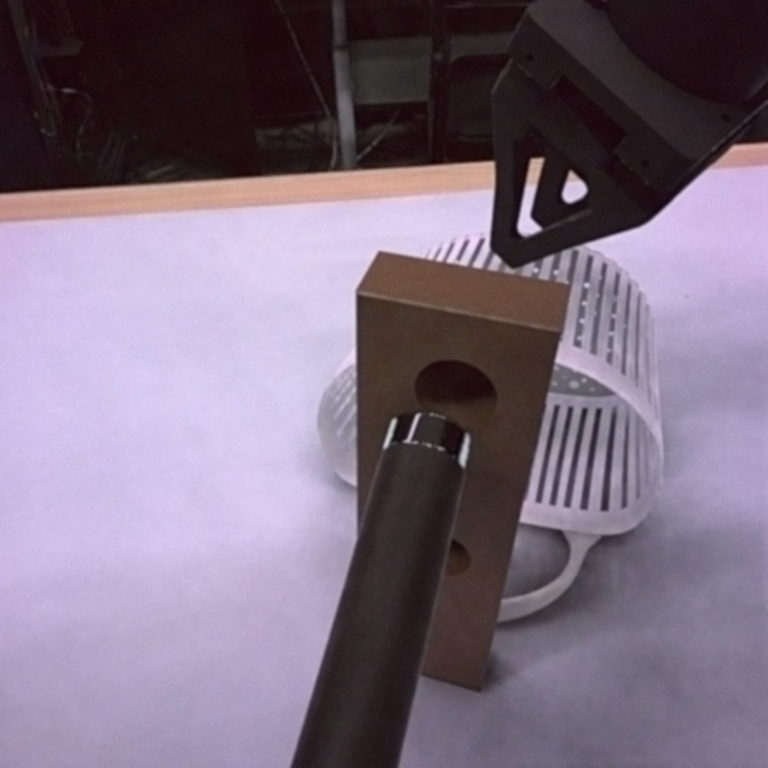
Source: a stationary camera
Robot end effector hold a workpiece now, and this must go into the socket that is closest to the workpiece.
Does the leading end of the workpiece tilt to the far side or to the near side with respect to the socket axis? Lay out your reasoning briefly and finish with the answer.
If it were straight, the workpiece would be seen about 46° from end-on
It's seen about 61° from end-on
Its tail end leans 61 - 46 = 15° to the far side, so its leading end points to the near side
Answer: Near side
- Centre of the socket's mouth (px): (455, 394)
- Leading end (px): (431, 430)
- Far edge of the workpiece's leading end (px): (425, 447)
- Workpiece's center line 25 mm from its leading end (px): (404, 532)
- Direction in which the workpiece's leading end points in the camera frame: [0.26, -0.82, 0.52]
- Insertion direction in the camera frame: [0.29, -0.63, 0.72]
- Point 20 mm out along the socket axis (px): (435, 452)
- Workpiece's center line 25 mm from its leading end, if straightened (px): (402, 513)
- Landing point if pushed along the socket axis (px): (445, 391)
